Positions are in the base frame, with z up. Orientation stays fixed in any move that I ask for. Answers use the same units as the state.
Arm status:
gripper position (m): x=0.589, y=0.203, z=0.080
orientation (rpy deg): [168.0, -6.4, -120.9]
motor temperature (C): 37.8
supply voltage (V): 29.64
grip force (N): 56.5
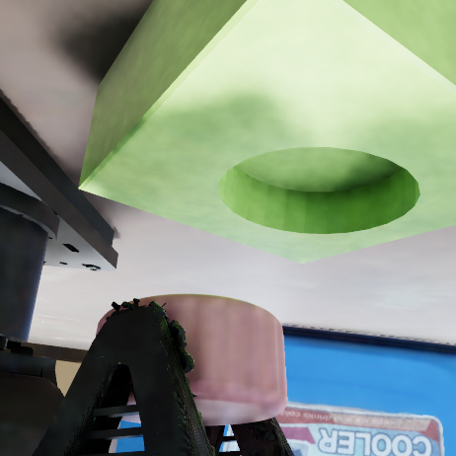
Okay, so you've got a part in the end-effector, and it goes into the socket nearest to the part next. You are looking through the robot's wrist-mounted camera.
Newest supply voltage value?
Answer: 29.64 V
